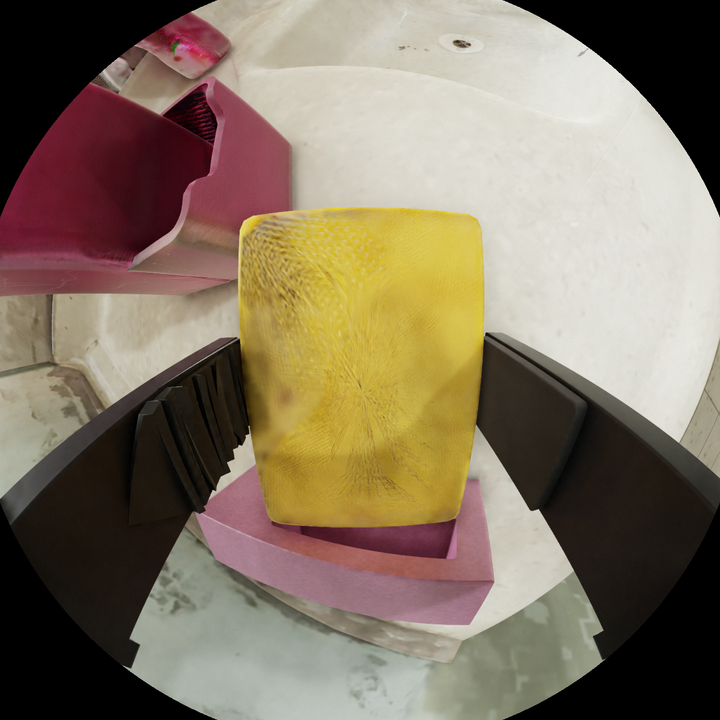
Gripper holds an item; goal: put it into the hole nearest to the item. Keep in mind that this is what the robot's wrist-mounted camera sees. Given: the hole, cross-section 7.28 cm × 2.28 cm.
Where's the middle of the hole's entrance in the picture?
(363,527)
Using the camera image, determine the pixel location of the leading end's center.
(363,510)
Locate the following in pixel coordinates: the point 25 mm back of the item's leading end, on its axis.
(363,458)
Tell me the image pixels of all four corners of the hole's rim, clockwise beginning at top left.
(294,494), (456,518), (456,559), (269,524)
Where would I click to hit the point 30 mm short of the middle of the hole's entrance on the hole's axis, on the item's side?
(362,466)
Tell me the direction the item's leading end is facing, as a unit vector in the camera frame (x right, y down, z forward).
[0.01, 0.98, 0.17]
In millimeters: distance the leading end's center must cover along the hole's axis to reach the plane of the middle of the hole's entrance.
5.4 mm
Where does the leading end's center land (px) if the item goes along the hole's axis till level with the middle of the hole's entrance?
(363,519)
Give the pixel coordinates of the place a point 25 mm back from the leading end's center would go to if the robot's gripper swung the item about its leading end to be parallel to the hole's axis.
(362,458)
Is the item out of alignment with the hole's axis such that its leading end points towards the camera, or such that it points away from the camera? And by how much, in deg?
1° away
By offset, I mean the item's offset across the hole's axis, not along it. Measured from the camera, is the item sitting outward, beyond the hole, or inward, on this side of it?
Outward
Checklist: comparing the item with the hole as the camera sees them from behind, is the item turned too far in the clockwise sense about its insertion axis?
No
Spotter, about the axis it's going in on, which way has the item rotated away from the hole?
Counterclockwise
